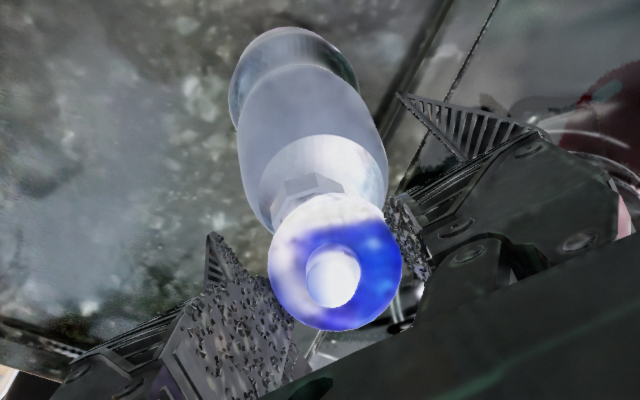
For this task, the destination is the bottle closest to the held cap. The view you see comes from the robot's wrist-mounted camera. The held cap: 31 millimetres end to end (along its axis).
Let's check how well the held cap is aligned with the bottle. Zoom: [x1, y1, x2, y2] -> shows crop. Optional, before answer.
[140, 70, 470, 400]
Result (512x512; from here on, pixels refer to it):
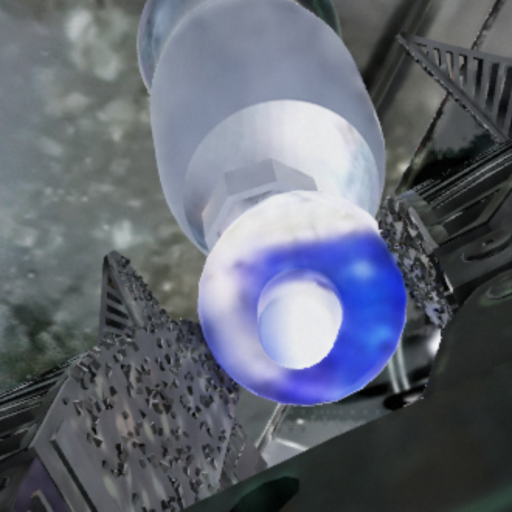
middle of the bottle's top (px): (271, 242)
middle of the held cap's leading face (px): (305, 286)
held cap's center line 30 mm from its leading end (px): (296, 329)
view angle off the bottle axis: 25 degrees
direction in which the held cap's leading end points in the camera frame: [0.06, -0.11, 0.99]
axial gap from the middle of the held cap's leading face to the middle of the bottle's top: 38.0 mm
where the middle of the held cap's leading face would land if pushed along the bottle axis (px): (279, 193)
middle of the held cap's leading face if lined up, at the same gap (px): (295, 343)
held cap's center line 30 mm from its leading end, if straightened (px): (334, 390)
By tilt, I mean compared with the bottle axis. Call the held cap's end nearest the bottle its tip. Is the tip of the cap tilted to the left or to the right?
The tip is tilted to the right.
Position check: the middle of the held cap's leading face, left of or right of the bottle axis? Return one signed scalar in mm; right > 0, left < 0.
3.8
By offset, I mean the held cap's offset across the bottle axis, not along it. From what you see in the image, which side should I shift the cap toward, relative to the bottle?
The left
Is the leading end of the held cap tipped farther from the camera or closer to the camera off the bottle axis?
farther
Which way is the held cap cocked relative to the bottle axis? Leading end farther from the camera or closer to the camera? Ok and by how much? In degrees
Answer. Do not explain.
farther, 18 degrees
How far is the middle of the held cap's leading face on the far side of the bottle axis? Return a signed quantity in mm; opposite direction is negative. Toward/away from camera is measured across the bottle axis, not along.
-9.3
